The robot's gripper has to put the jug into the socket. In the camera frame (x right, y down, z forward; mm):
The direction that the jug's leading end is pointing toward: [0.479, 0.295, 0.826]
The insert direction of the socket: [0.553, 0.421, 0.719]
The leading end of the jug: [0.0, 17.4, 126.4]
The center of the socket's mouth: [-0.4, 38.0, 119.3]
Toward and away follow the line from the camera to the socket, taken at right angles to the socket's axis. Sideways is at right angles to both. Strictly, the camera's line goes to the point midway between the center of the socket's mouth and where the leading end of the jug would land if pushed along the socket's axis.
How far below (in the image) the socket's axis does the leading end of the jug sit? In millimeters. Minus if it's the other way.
-19.9

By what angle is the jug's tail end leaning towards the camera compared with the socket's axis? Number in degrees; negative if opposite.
9

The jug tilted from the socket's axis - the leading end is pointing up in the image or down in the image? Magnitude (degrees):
6 degrees up

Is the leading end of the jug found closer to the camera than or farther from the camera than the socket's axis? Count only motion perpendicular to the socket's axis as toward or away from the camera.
farther
